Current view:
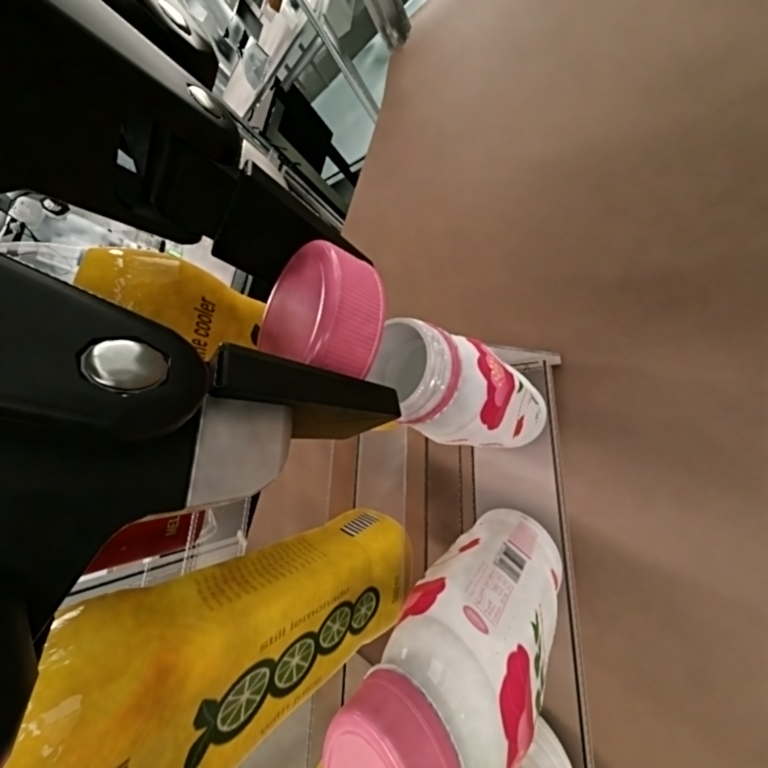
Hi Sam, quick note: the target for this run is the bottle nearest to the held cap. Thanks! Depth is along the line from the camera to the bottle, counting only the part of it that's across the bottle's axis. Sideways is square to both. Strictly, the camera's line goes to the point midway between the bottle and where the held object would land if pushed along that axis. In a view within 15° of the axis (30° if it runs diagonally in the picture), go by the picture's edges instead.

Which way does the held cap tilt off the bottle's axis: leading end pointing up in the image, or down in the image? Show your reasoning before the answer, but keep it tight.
Leading end at [329, 337]
10 mm back along its center line: [293, 324]
If it were straight, that would be at [295, 323]
The difference has a component of 1.4 px down in the image
At about 4.28 px/mm, that's 1.4 / 4.28 = 0.3 mm
Its back end leans asin(0.3 / 10) = 2° that way, so its leading end points up in the image
Answer: Up
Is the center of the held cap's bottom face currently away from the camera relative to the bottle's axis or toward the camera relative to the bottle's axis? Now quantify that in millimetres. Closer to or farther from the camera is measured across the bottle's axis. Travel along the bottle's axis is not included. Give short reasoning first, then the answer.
Leading end at [329, 337], bottle at [388, 363]
Gap along the axis ≈ 26.2 mm
Pushed straight on, it lands at [388, 362]
Its miss has a component of 0.2 px toward the camera
Scale that way ≈ 2.15 px/mm
Offset = 0.2 / 2.15 = 0.1 mm
Answer: Toward, 0.1 mm
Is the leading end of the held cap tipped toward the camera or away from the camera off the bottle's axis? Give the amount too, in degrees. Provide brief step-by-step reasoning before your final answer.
If it were straight, the held cap would be seen about 56° from end-on
It's seen about 61° from end-on
Its back end leans 61 - 56 = 5° away from the camera, so its leading end points toward the camera
Answer: Toward, 5 deg
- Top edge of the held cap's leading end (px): [356, 261]
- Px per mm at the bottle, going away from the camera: 2.1
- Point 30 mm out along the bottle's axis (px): [316, 334]
